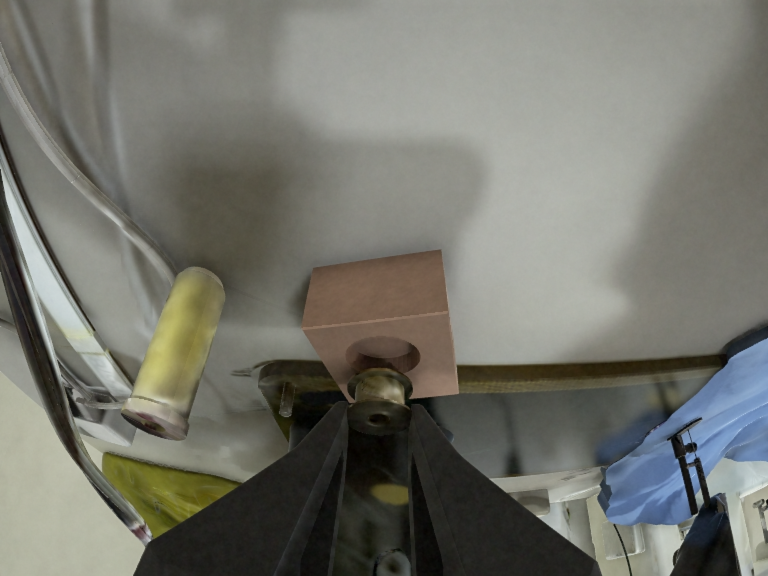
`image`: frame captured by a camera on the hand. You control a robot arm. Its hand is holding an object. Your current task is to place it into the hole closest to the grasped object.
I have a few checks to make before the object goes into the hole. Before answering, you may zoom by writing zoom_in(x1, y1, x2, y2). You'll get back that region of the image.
zoom_in(290, 290, 450, 450)
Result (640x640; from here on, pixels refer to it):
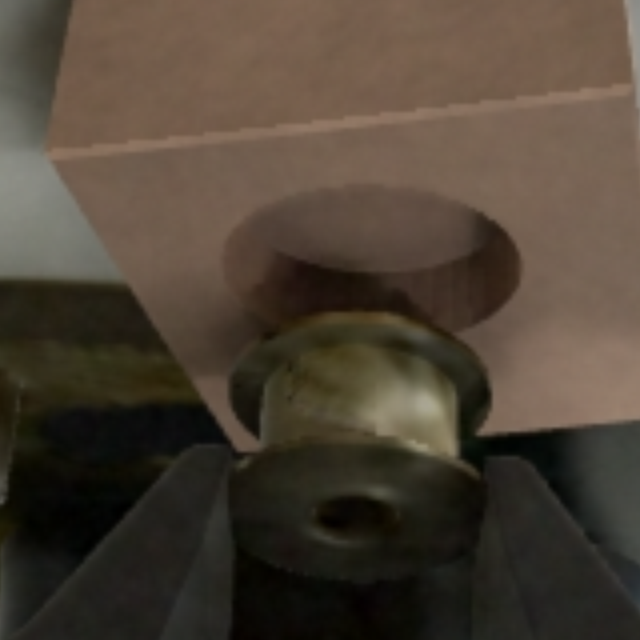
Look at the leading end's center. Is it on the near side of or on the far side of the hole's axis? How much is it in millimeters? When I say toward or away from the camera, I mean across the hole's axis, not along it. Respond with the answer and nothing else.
9.2 mm to the far side
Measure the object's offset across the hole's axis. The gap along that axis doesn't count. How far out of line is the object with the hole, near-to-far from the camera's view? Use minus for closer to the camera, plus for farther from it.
+9.2 mm
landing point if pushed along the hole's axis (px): x=362, y=332
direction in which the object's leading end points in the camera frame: [0.02, -0.65, 0.76]
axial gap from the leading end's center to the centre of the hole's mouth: 5.3 mm
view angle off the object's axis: 55 degrees
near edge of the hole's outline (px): x=374, y=185
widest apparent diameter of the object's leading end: 262 px
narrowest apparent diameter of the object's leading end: 148 px
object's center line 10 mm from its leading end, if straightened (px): x=356, y=508
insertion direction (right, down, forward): [0.02, -0.74, 0.67]
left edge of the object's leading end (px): x=229, y=385
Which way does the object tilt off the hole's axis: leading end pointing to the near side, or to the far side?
far side
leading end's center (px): x=360, y=391
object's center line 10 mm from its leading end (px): x=356, y=500
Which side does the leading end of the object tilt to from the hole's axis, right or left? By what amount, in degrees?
0 degrees
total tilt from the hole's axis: 7 degrees
